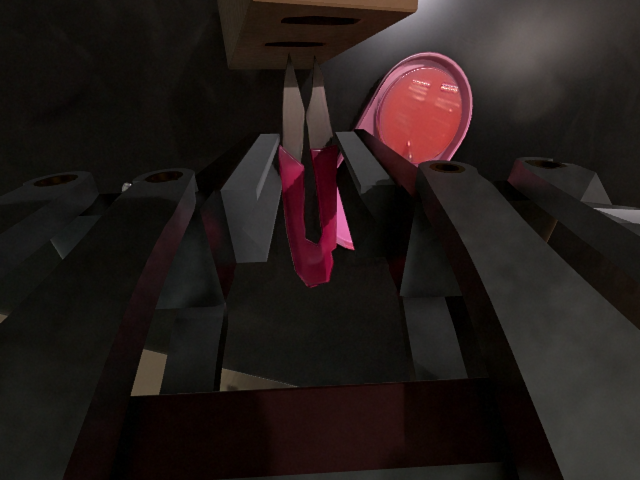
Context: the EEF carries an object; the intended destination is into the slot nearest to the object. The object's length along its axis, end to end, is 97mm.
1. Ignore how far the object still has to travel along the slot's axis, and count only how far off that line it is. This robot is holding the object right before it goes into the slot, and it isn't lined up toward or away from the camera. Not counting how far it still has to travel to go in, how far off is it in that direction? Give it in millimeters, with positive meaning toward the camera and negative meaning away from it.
+2.3 mm
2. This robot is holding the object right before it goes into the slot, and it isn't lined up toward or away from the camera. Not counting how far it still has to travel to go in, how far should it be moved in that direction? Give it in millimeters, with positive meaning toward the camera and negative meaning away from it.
-2.3 mm
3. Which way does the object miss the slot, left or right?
right
